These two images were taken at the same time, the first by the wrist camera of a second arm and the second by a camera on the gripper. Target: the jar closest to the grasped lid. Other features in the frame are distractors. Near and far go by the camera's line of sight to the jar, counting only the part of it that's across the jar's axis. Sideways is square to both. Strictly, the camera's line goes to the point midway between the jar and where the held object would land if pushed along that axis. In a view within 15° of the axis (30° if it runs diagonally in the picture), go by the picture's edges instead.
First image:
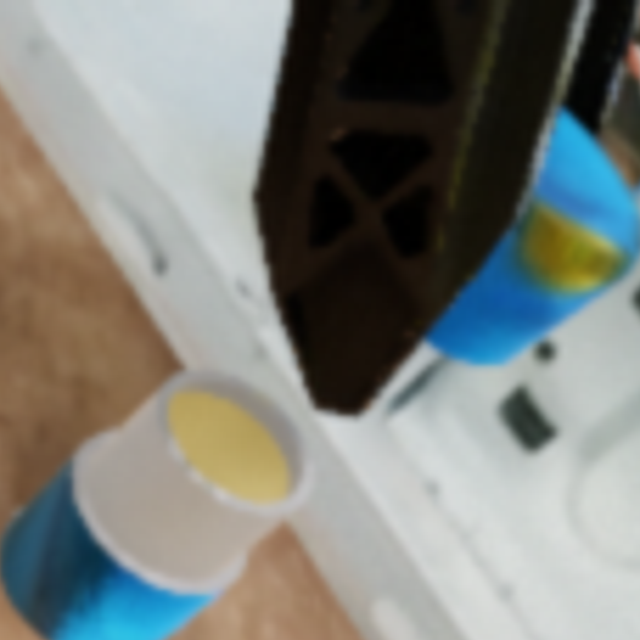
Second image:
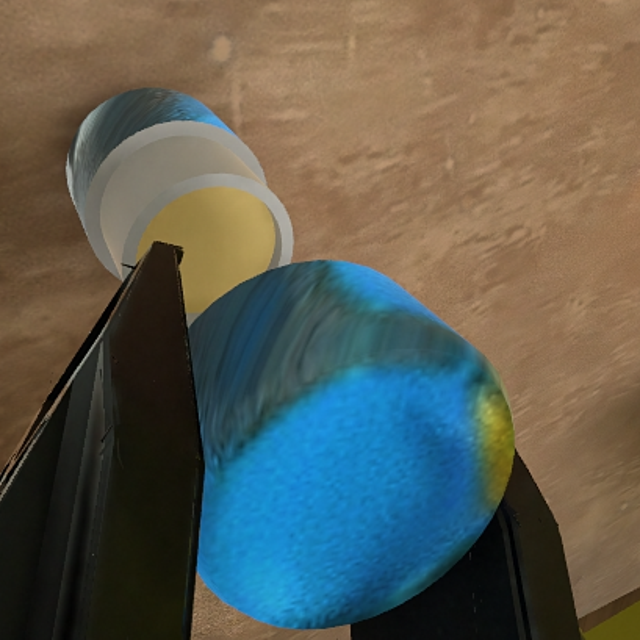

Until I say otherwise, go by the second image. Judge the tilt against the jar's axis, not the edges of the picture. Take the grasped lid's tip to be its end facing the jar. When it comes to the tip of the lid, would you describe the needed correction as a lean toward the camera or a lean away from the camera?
Toward
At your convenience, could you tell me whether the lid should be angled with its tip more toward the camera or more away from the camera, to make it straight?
Toward
